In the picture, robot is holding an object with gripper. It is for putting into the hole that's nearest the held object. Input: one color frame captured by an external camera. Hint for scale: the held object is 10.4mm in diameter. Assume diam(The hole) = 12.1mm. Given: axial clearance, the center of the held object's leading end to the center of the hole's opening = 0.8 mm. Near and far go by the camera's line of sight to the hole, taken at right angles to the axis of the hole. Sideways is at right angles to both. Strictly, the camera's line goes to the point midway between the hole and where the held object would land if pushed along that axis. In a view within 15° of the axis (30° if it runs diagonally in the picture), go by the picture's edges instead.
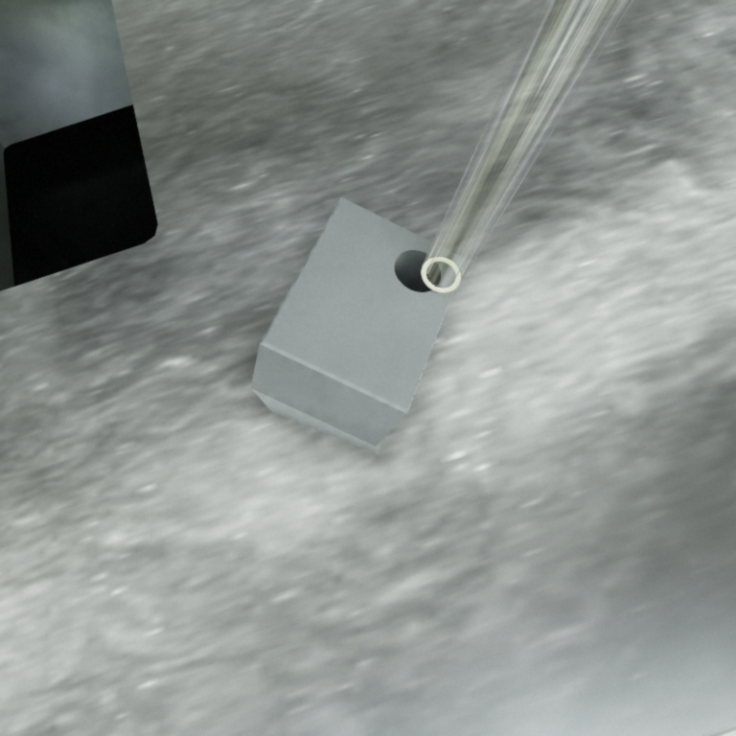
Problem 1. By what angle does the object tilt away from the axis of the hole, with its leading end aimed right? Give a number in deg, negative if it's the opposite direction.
4

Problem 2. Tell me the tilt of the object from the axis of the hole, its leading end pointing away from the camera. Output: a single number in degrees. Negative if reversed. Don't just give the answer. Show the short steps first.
If it were straight, the object would be seen about 39° from end-on
It's seen about 34° from end-on
Its tail end leans 39 - 34 = 5° towards the camera, so its leading end points away from the camera
=> 5

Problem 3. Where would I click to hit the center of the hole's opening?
(417, 270)

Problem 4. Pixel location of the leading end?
(440, 275)

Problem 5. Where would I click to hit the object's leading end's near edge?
(431, 290)

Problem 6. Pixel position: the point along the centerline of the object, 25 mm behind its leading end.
(472, 215)

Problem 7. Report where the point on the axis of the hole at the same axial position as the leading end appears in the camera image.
(418, 269)

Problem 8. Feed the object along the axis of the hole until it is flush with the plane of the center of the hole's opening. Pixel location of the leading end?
(439, 276)

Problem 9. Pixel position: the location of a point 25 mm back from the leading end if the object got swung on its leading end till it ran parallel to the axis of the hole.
(484, 210)
